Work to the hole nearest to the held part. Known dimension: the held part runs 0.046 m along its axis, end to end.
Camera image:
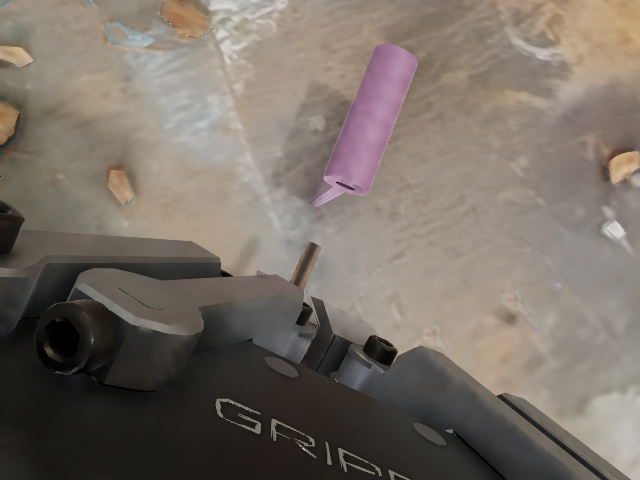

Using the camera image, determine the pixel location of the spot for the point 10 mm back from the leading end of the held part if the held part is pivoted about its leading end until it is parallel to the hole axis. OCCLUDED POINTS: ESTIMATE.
[302, 276]
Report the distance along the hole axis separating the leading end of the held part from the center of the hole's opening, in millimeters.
20 mm
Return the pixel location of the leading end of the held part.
[314, 244]
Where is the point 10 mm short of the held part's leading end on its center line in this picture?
[302, 274]
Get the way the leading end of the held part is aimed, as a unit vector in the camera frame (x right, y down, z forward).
[0.36, -0.86, 0.36]
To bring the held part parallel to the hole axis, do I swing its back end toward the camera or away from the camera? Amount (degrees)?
Away, 13°
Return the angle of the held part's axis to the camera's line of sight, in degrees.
70°
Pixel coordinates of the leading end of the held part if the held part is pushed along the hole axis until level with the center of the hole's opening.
[339, 179]
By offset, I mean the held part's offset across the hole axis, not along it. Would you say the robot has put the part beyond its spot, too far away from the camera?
No
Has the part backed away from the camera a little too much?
No
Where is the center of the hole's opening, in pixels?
[345, 186]
